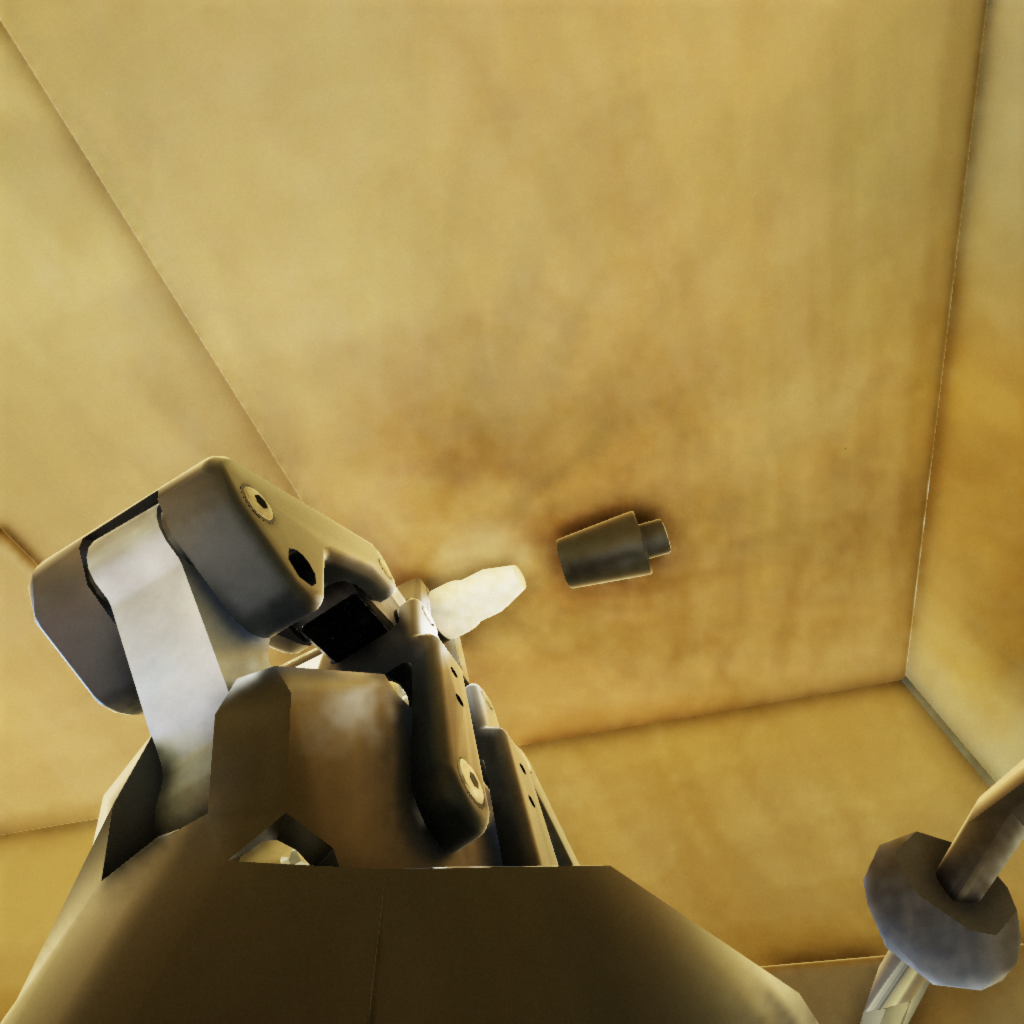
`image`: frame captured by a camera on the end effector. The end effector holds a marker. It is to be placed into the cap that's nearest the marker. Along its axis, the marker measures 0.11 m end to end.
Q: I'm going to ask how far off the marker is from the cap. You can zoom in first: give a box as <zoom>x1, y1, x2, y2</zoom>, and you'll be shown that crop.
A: <zoom>360, 410, 630, 680</zoom>
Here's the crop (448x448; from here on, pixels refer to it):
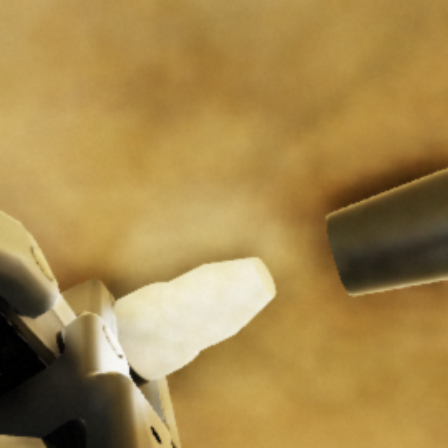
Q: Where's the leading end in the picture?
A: (265,276)
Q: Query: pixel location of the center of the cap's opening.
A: (340,254)
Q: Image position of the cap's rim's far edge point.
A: (345,253)
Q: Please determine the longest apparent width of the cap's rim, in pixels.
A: 81
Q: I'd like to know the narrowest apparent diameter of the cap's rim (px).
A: 10
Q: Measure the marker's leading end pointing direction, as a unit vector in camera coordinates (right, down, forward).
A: [0.86, -0.46, -0.22]
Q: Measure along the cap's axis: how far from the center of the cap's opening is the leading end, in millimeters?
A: 15 mm
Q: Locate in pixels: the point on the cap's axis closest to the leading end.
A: (262,276)
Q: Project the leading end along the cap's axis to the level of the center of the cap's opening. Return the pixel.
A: (342,255)
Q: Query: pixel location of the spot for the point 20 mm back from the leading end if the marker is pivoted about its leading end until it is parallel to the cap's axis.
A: (167,303)
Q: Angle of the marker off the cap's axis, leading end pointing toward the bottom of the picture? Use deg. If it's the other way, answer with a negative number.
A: -10
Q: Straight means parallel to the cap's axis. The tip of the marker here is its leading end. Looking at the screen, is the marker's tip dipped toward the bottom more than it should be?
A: No
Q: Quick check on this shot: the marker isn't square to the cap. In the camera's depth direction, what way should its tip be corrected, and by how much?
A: Away from the camera, 2°
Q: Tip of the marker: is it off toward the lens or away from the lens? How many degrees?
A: Toward the lens, 2°
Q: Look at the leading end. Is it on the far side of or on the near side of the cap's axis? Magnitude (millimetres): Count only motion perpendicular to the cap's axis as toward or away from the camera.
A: Unclear from this view: somewhere between 4 mm to the near side and 6 mm to the far side. A closer look or another angle would help.
